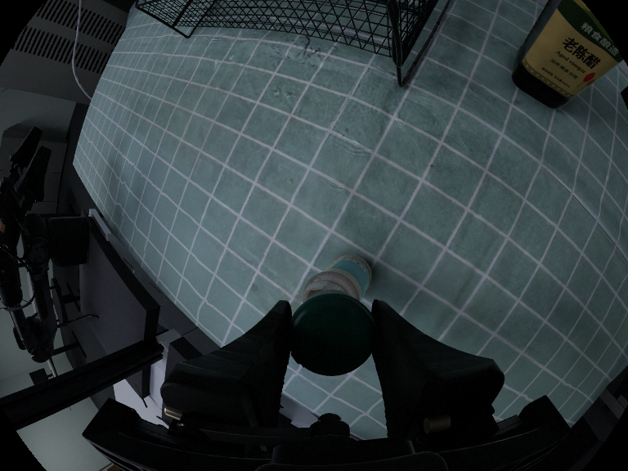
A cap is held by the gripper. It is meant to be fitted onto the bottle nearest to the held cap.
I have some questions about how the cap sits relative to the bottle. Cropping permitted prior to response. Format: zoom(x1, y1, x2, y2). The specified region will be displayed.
zoom(240, 240, 390, 390)
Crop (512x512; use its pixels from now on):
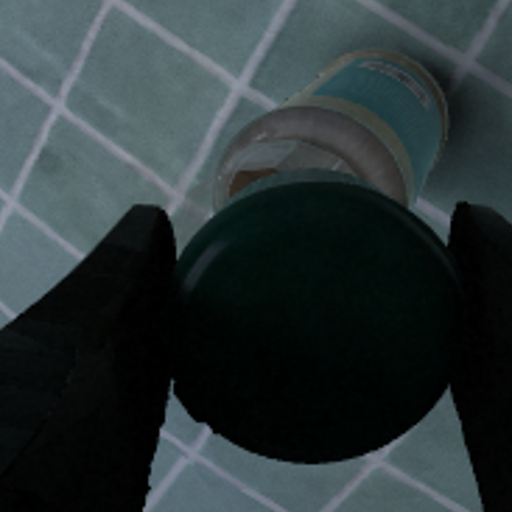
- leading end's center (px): [310, 280]
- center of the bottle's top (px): [264, 255]
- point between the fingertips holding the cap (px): [312, 261]
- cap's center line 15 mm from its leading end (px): [310, 316]
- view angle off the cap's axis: 18 deg
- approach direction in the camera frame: [0.32, -0.07, 0.94]
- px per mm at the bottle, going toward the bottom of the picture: 5.9
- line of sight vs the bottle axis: 29 deg
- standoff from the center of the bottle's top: 8 mm
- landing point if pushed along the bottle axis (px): [324, 259]
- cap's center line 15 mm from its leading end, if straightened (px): [279, 325]
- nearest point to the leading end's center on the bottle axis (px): [247, 275]

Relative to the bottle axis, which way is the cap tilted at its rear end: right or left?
right

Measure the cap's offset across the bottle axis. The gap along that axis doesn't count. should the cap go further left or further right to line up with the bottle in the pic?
further left

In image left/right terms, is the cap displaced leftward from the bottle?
No

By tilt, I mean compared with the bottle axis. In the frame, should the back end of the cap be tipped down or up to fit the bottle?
down

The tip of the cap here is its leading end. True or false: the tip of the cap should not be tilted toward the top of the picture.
False
